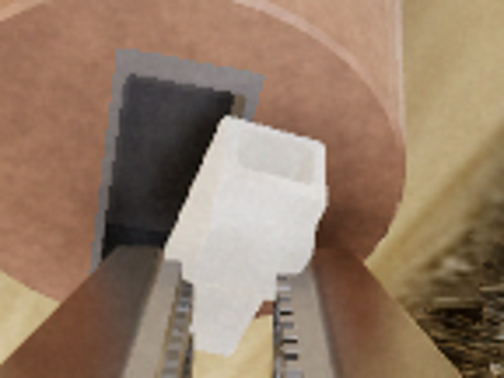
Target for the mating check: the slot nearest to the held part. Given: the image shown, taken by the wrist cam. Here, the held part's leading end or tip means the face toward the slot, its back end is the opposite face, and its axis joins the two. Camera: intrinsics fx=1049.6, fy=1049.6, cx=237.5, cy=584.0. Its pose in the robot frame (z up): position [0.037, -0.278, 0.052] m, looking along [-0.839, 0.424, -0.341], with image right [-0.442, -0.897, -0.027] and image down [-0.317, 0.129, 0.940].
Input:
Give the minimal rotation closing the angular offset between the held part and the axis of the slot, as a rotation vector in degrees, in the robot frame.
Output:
[-1, 0, 0]
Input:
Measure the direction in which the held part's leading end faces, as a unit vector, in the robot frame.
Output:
[-0.01, 0.02, -1.00]
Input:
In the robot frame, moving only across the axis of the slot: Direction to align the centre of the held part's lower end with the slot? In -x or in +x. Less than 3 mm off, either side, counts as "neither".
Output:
+x
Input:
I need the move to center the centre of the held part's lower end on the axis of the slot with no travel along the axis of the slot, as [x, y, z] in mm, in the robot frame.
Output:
[5.7, 4.0, 0.0]
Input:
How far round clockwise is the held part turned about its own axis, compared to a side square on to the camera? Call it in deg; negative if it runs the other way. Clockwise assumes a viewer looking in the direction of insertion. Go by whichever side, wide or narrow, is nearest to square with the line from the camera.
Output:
18
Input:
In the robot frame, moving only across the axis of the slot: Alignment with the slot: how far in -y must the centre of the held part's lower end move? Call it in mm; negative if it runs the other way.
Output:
-4.0
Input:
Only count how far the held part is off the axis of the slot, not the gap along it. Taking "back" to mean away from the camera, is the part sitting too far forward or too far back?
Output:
too far back
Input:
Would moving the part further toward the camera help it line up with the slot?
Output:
Yes
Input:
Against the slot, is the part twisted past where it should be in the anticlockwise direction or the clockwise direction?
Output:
clockwise
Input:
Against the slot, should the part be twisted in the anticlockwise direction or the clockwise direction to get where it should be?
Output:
anticlockwise
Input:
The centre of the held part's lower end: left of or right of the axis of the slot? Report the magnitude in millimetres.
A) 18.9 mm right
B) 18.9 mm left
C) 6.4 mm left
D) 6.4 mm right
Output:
D
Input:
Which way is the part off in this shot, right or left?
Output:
It's off to the right.
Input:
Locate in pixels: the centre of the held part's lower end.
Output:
(228, 221)
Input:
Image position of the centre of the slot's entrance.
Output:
(164, 192)
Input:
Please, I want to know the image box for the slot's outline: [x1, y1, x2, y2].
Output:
[98, 73, 248, 284]
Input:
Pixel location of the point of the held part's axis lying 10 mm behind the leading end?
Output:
(226, 305)
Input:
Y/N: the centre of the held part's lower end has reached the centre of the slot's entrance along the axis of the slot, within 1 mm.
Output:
yes
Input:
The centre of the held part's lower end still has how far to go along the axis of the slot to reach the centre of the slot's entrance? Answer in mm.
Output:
0.6 mm
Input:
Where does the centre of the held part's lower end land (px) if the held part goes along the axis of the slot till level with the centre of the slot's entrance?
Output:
(228, 217)
